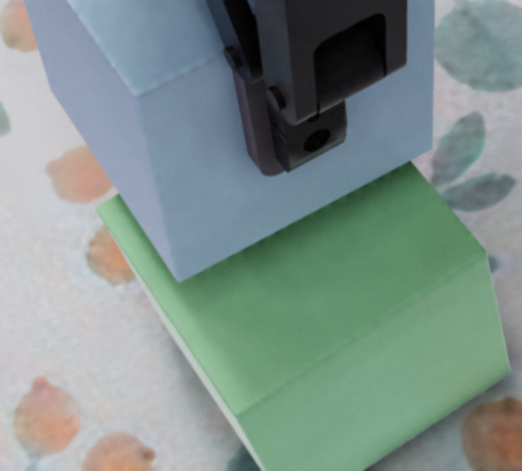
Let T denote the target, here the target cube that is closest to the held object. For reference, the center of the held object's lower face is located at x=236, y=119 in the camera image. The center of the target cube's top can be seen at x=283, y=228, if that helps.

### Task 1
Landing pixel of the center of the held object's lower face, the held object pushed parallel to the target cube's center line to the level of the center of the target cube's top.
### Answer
x=243, y=136
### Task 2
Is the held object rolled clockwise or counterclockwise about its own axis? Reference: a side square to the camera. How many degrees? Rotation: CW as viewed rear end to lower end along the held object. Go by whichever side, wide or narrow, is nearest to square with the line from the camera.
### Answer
22° counterclockwise
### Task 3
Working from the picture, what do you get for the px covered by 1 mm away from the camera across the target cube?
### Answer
3.5
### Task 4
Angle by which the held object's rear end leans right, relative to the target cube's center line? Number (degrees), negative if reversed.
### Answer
8
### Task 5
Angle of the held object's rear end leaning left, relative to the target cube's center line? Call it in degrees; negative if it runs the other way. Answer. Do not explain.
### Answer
-8
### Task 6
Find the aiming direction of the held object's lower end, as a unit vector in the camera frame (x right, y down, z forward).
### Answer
[0.10, 0.56, 0.82]
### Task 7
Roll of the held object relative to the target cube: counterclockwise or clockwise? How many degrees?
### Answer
1° clockwise
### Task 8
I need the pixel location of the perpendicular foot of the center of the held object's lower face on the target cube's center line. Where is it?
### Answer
x=277, y=212
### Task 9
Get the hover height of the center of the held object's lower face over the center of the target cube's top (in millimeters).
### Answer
8
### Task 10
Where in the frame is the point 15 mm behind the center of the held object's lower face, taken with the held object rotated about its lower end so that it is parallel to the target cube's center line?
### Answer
x=223, y=85
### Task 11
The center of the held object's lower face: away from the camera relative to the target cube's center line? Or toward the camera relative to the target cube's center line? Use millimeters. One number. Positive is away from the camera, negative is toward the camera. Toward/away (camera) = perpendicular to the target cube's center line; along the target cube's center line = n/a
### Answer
29
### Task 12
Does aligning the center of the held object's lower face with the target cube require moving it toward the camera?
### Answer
yes
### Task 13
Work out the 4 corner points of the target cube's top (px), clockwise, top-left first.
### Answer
x=92, y=206, x=328, y=58, x=489, y=251, x=233, y=418
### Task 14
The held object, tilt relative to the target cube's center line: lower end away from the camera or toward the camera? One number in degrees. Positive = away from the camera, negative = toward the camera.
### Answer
-2
